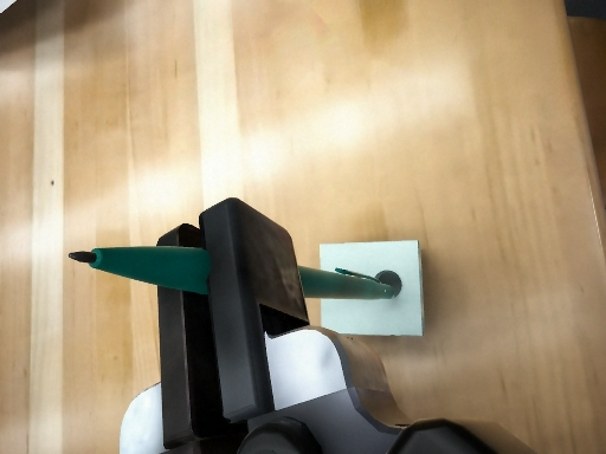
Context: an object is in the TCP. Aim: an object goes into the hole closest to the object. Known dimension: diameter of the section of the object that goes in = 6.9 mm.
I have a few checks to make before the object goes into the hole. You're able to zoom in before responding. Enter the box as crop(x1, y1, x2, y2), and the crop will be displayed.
crop(330, 220, 450, 340)
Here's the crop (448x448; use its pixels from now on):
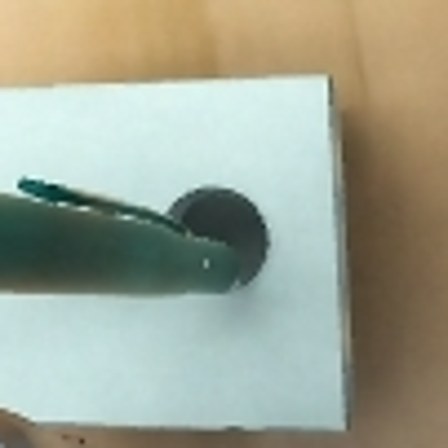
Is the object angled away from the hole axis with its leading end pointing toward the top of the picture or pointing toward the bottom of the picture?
down
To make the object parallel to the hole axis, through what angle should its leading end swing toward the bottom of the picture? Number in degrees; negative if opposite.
-3
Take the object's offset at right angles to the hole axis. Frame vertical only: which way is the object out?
Toward the bottom
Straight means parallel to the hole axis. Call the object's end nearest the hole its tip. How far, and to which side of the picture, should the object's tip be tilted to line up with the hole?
9° to the left
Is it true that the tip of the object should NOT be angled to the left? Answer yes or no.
no
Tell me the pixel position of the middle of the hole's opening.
(213, 240)
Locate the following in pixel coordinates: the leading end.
(214, 267)
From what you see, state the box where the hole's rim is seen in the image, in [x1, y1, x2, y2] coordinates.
[159, 186, 268, 294]
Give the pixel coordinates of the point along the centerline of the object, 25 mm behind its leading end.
(147, 259)
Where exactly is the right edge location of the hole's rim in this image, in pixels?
(269, 240)
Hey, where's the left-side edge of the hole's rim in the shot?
(159, 240)
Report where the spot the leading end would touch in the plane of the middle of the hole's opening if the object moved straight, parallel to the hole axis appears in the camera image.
(216, 267)
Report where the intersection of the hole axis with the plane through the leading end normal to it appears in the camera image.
(211, 240)
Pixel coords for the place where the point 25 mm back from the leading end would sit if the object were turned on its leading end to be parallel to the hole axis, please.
(188, 271)
